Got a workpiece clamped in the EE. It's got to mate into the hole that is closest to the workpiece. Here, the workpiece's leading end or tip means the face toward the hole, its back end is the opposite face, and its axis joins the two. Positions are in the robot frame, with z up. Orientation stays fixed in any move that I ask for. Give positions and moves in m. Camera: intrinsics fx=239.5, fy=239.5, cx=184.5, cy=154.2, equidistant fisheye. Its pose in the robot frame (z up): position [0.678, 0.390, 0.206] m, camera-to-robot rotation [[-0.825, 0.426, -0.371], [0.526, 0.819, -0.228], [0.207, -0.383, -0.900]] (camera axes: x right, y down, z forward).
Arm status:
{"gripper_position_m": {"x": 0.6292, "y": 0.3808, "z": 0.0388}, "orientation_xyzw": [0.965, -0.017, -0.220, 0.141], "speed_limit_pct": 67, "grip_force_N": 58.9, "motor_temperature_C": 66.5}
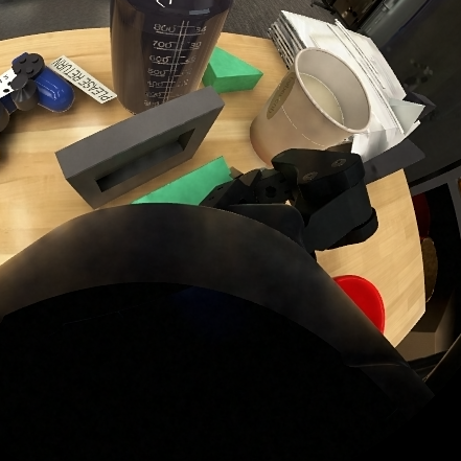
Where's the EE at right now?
{"x": 0.6292, "y": 0.3808, "z": 0.0388}
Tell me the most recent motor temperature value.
66.5 C
